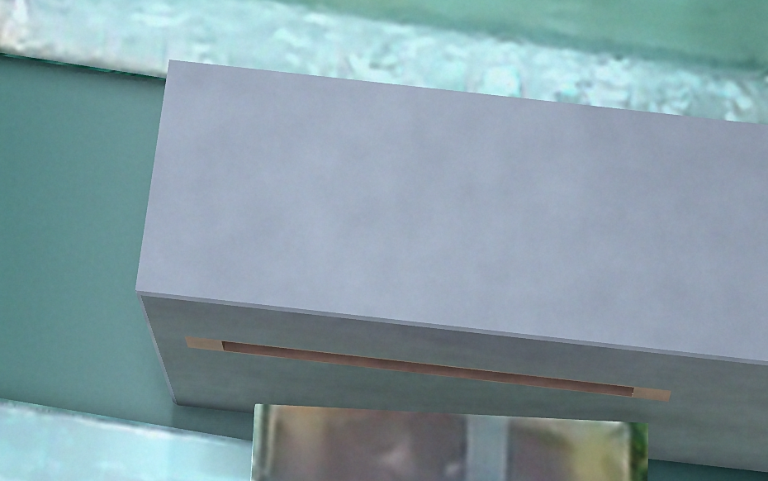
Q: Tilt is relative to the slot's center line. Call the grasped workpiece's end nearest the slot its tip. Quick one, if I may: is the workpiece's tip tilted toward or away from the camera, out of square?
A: Away
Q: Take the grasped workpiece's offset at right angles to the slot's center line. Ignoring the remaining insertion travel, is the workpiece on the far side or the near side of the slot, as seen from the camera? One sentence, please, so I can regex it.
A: It is on the near side.
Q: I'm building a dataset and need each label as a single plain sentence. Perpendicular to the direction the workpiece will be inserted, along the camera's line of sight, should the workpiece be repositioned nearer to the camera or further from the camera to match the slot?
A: It should be repositioned further from the camera.
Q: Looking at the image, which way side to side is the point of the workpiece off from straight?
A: Left
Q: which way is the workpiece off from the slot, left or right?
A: right
